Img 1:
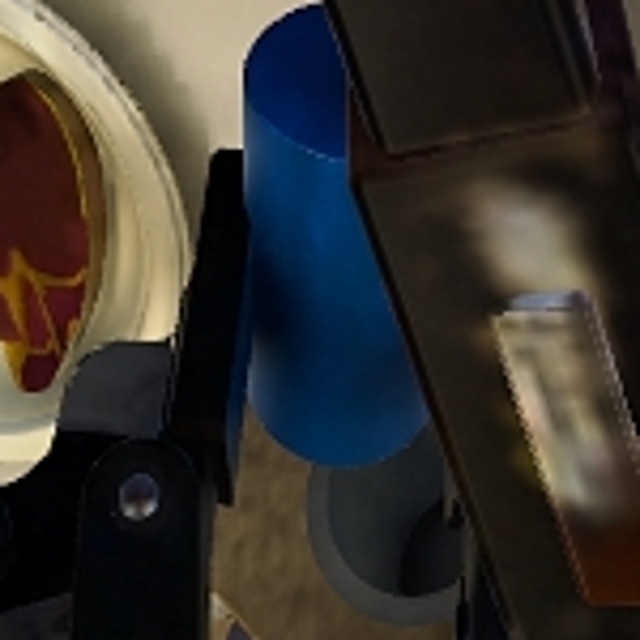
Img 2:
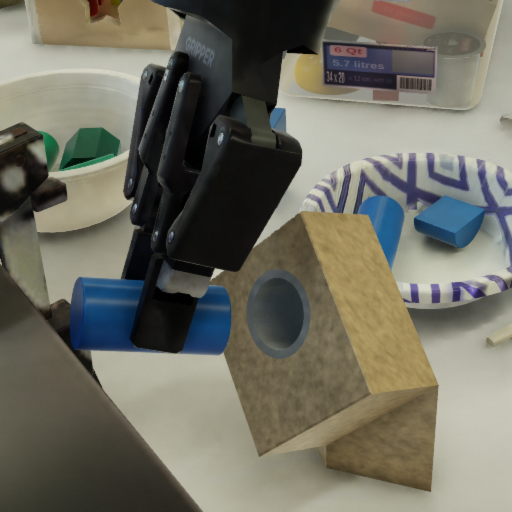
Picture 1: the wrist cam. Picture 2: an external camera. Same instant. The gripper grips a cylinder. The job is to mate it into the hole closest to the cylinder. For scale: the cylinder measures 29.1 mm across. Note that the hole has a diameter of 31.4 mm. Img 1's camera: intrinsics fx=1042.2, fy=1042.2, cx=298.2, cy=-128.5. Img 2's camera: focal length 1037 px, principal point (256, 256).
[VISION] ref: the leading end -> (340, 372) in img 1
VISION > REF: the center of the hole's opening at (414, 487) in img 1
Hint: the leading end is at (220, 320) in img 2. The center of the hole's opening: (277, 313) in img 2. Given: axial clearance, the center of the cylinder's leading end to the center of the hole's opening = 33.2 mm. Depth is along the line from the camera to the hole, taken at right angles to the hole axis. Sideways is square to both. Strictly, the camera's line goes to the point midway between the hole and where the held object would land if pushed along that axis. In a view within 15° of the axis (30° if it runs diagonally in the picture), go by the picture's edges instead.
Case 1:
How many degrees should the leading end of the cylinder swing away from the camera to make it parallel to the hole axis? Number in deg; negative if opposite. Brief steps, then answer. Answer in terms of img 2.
If it were straight, the cylinder would be seen about 48° from end-on
It's seen about 71° from end-on
Its tail end leans 71 - 48 = 23° away from the camera, so its leading end points towards the camera
=> 23
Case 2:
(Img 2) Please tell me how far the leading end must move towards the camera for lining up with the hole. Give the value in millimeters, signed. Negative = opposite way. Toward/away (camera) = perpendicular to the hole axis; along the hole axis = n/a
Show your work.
Img 2: leading end at (220, 320), hole at (277, 313)
Img 1: leading end at (340, 372), hole at (414, 487)
Let g be the gap along the axis, d the offset away from img 2's camera, and s the offset downward in img 2
s ≈ 1.9 mm
In img 2 it looks 23.7 mm out along the axis: 0.7 g + 0.72 d = 23.7
In img 1 it looks 1.1 mm across the axis (right is positive): 0.98 d + 0.2 s = 1.1
Solving: g = 33.1 mm, d = 0.7 mm
=> 0.7
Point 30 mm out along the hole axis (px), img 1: (348, 396)
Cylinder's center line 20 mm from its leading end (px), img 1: (346, 285)
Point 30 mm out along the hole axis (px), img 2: (227, 315)
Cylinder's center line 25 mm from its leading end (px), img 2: (162, 317)
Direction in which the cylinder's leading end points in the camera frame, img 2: [0.94, 0.07, 0.35]
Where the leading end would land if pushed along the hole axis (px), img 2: (276, 318)
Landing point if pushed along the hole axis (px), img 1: (413, 474)
